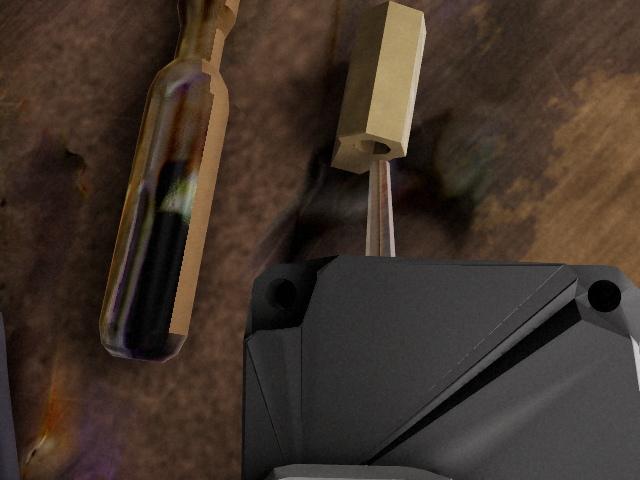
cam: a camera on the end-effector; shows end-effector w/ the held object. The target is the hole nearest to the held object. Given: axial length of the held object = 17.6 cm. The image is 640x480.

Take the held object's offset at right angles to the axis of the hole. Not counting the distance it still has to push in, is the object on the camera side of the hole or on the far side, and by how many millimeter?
On the far side, 3 mm.
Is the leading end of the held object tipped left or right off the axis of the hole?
left
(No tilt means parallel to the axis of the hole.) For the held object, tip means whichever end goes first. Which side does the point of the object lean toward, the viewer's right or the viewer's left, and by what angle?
The viewer's left, 10°
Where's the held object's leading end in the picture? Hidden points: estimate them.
(379, 163)
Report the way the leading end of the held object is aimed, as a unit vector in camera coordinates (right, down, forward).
[0.02, -0.98, 0.21]
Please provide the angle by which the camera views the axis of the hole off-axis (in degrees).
69°
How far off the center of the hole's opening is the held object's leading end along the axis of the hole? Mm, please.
3 mm
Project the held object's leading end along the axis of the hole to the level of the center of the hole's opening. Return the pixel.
(381, 152)
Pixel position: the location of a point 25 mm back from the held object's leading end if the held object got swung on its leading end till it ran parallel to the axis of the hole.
(366, 240)
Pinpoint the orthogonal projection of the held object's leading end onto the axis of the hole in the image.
(370, 157)
